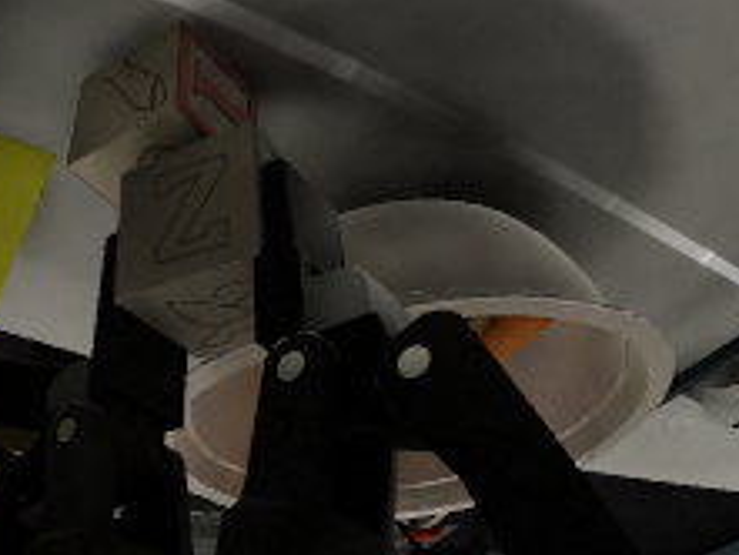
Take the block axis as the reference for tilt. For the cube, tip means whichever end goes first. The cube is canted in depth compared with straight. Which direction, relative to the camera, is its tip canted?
Toward the camera
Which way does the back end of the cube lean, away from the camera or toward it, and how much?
Away from the camera, 4 degrees.
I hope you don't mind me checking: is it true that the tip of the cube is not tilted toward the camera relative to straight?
No
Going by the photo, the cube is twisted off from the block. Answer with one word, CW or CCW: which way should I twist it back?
CCW
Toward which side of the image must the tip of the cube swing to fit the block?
Right
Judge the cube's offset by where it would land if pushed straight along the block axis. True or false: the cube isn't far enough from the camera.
True
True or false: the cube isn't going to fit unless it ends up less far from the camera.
False
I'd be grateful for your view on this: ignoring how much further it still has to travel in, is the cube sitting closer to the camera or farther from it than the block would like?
closer
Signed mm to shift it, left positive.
12.5 mm
